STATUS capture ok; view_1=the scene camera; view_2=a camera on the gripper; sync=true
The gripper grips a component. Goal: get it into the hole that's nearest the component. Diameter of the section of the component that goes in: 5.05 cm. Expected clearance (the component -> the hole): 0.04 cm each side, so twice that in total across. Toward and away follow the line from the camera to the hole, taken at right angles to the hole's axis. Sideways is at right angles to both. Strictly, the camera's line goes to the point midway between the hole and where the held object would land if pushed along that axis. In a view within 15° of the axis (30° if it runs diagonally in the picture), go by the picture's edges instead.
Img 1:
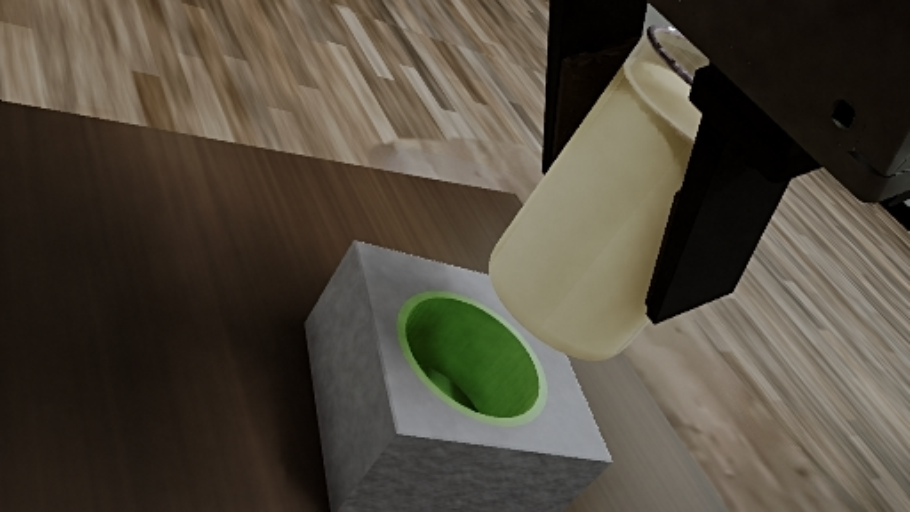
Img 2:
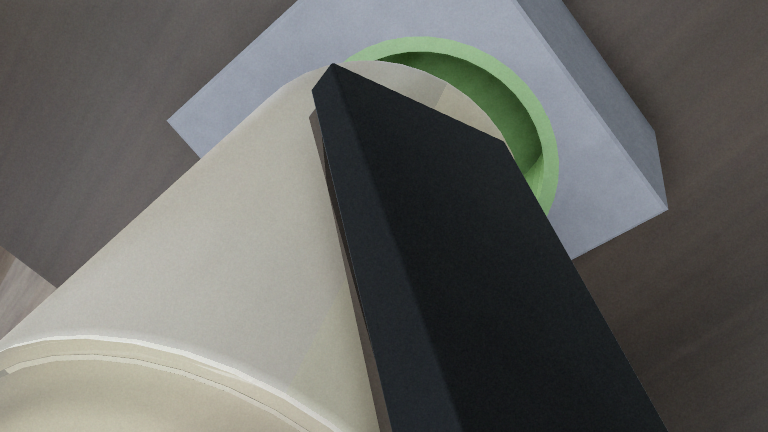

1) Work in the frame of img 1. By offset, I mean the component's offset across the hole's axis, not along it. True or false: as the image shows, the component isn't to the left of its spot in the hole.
True
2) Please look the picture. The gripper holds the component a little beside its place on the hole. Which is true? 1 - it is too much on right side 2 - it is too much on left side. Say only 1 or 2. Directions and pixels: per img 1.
1
